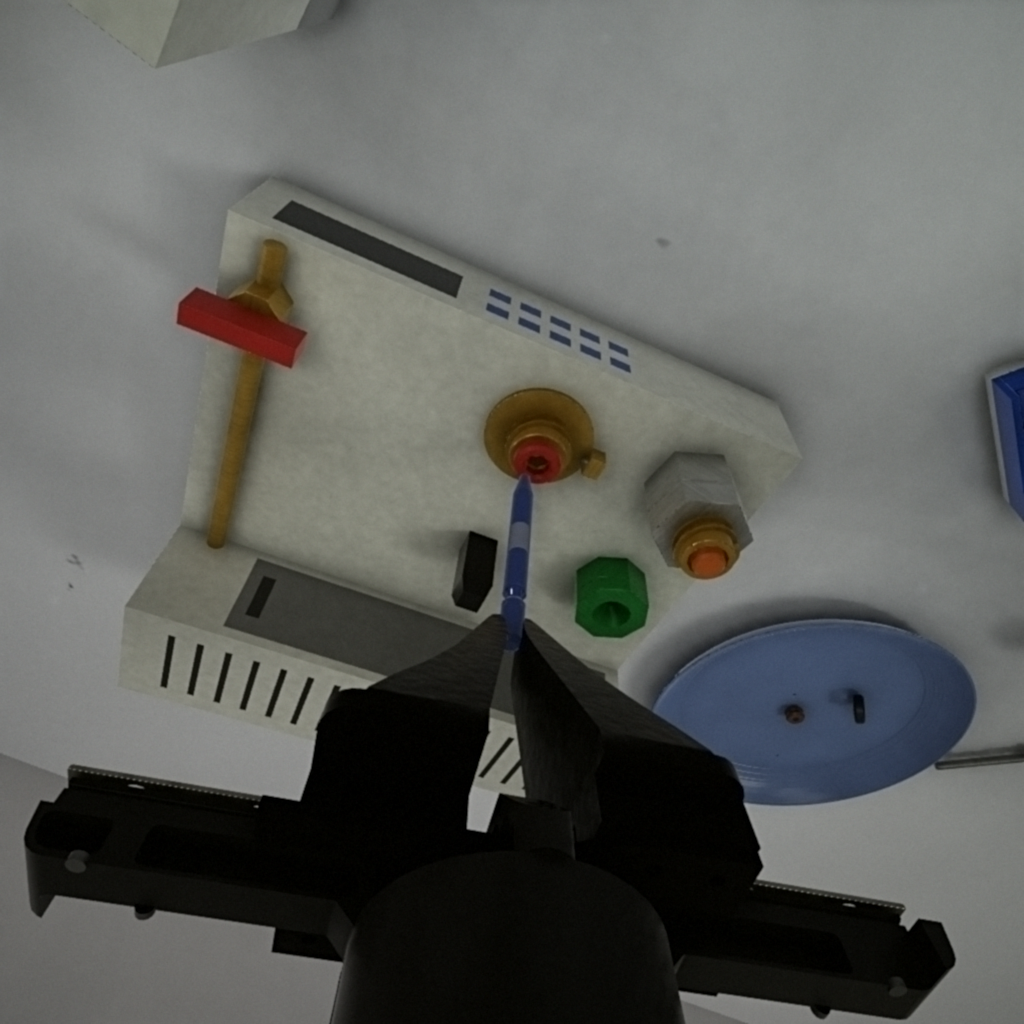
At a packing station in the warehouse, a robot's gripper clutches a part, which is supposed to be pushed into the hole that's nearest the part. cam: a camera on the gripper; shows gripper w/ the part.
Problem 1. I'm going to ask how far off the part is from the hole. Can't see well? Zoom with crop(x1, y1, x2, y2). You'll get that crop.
crop(490, 450, 590, 550)
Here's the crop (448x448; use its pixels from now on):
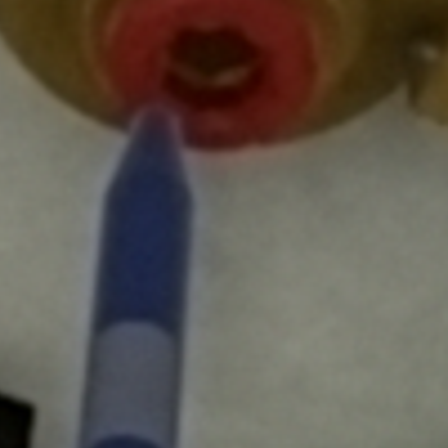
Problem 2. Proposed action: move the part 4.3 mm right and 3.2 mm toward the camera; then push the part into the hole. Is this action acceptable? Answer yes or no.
No. Tilt the part's back end 4° toward the camera, pivoting on its leading end. Then make that move, and push it straight in.
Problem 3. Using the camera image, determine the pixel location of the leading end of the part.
(156, 119)
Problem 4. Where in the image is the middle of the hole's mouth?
(210, 76)
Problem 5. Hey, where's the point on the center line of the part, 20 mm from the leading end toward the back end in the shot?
(142, 282)
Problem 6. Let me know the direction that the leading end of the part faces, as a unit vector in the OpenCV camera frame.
[0.07, -0.68, 0.73]
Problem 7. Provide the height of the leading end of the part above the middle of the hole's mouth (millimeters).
2.2
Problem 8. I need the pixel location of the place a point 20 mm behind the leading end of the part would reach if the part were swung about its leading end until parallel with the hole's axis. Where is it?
(144, 269)
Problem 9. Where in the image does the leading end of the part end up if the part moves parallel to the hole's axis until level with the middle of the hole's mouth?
(157, 104)
